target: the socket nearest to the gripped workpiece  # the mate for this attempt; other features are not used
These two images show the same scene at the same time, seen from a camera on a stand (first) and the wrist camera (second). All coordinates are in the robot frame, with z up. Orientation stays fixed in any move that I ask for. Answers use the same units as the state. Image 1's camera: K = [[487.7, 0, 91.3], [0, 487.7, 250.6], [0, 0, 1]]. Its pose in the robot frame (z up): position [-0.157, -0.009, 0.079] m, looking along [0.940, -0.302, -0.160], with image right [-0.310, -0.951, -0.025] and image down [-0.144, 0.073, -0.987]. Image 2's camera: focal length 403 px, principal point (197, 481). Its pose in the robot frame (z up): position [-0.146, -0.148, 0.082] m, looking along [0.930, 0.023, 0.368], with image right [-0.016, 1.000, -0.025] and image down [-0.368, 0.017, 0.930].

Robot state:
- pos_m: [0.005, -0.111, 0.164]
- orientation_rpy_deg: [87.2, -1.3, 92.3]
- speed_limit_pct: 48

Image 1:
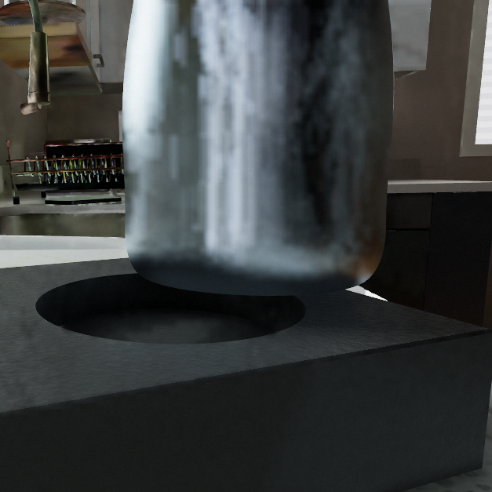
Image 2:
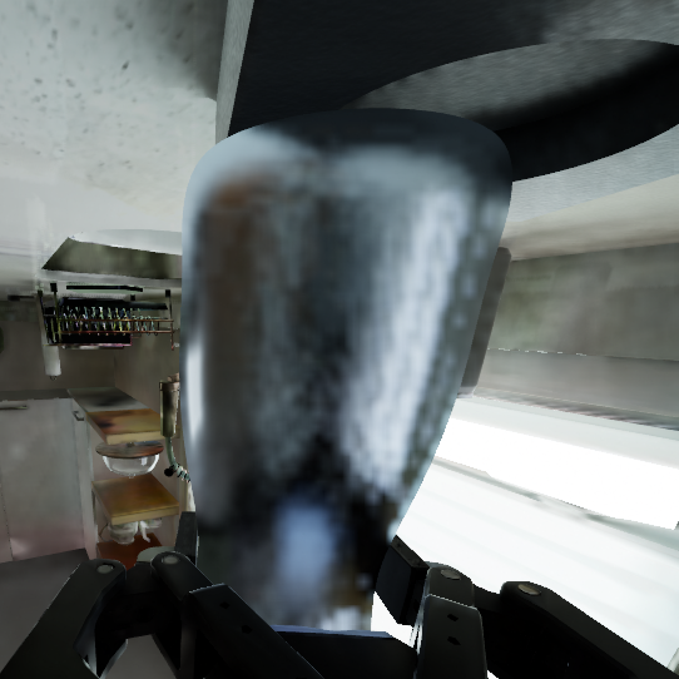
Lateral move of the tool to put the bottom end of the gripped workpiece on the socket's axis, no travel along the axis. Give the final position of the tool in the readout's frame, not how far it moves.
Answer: [0.002, -0.079, 0.164]
